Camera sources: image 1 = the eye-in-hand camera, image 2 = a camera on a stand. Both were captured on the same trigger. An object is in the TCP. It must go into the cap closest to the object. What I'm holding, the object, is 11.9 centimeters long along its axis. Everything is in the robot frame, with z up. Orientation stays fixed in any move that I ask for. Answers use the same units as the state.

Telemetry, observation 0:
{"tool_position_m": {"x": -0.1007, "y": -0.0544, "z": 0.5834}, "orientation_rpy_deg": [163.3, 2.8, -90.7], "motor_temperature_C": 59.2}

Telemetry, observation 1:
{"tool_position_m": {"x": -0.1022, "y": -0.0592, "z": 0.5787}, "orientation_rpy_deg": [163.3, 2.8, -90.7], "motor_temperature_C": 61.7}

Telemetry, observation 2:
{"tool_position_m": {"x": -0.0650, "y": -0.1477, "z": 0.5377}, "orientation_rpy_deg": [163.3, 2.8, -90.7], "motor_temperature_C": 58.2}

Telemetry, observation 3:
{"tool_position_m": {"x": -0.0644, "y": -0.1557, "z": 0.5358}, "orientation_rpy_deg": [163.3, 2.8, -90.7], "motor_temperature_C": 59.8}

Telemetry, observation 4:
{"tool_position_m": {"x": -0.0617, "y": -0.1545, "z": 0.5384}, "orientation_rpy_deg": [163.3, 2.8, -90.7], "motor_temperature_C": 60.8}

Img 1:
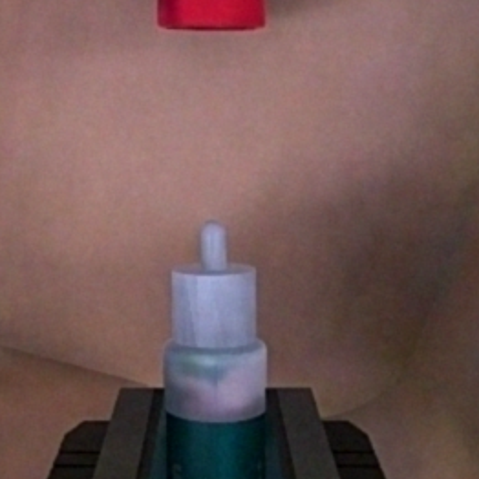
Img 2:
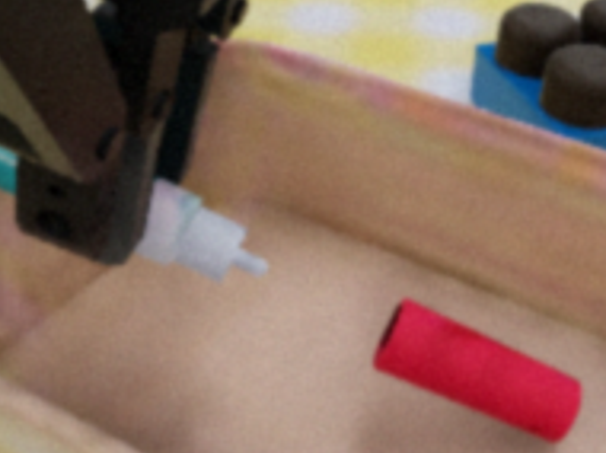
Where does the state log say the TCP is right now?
{"x": -0.0617, "y": -0.1545, "z": 0.5384}
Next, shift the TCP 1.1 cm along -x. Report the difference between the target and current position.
{"x": -0.0110, "y": 0.0000, "z": 0.0000}
